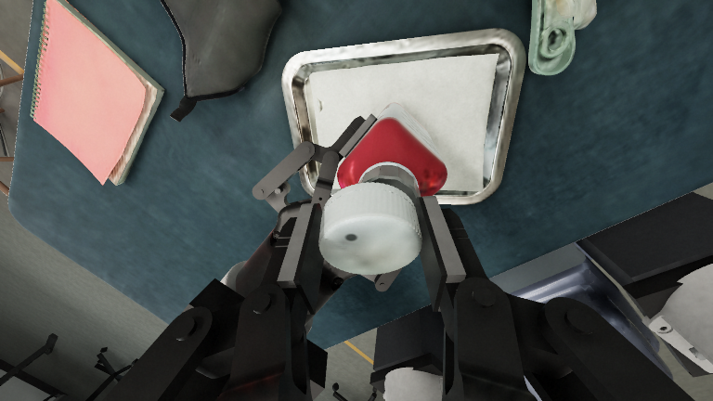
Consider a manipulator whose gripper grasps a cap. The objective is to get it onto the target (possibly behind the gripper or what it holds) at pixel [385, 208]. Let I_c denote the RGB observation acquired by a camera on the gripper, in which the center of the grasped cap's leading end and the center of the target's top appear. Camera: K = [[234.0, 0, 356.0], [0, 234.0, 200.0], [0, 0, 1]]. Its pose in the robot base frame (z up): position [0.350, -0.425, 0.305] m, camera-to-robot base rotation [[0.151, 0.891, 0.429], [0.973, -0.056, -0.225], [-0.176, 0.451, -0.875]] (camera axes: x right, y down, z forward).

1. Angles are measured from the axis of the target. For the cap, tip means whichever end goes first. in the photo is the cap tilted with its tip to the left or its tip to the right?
left

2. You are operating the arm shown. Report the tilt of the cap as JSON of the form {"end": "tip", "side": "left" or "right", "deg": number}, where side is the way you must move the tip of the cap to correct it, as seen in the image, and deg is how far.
{"end": "tip", "side": "right", "deg": 12}

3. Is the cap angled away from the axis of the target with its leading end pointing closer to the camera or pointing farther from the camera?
Closer

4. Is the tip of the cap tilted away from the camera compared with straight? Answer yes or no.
no

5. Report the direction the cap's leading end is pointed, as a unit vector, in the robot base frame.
[-0.31, -0.12, -0.94]

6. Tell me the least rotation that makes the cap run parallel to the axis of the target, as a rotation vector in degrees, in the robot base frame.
[7, -18, 0]

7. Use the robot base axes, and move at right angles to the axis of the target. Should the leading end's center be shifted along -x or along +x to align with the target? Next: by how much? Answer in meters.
+x, 0.0036 m

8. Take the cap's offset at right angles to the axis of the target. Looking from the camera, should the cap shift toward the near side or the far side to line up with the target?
Far side

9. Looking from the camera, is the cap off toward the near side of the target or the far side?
Near side

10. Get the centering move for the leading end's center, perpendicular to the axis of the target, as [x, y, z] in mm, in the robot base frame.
[3.6, 6.0, 0.0]

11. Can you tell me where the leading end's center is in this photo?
(368, 216)

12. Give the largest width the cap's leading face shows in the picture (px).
93 px

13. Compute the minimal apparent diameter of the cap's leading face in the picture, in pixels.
62 px

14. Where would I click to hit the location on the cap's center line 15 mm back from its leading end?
(370, 245)

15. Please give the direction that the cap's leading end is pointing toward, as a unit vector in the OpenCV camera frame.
[0.00, -0.70, 0.72]

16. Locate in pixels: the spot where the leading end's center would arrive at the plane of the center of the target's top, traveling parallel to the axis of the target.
(372, 202)

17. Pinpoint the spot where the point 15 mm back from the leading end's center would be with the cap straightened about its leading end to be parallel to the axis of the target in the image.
(363, 236)
